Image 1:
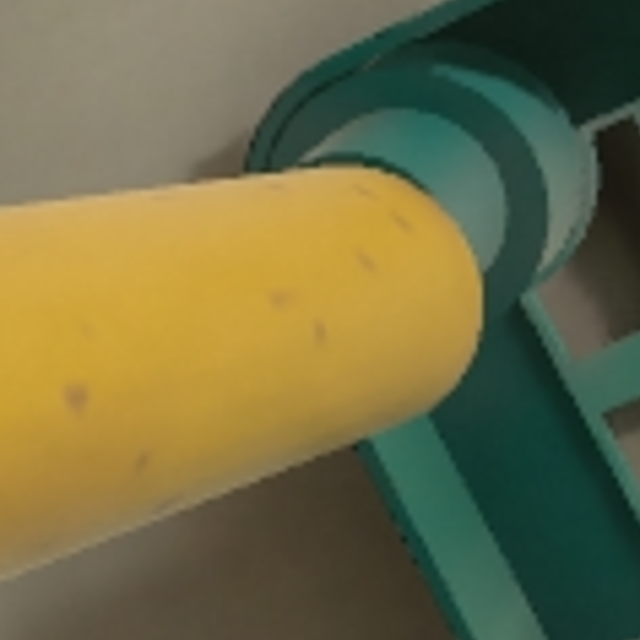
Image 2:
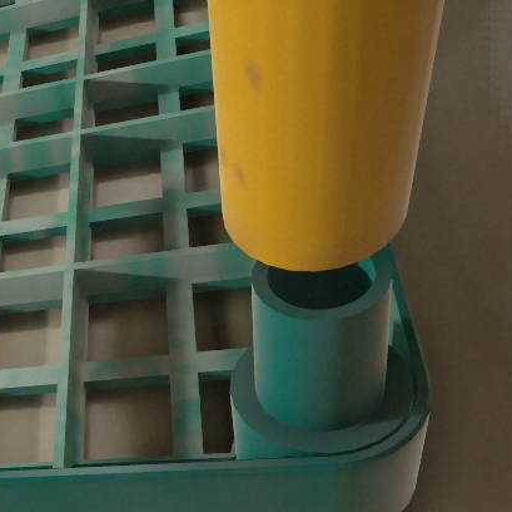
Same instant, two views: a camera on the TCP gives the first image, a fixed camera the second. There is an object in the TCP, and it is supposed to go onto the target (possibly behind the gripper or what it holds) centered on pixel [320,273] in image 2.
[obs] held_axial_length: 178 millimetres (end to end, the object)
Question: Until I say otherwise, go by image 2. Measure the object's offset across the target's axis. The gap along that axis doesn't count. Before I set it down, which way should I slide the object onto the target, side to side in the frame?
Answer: Right
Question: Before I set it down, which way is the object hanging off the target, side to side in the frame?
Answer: Left
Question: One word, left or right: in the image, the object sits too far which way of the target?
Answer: left
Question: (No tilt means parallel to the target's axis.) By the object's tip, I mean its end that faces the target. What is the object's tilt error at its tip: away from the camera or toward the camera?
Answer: The tip is off by 7° away from the camera.
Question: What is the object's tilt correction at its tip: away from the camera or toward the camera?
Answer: The tip needs 7° toward the camera.
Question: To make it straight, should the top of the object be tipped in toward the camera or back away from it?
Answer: It should be tipped 7 degrees back away from the camera.
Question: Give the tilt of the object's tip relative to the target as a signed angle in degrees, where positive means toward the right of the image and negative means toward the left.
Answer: -2°
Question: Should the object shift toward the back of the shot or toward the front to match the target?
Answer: Toward the front
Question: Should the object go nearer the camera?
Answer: Yes
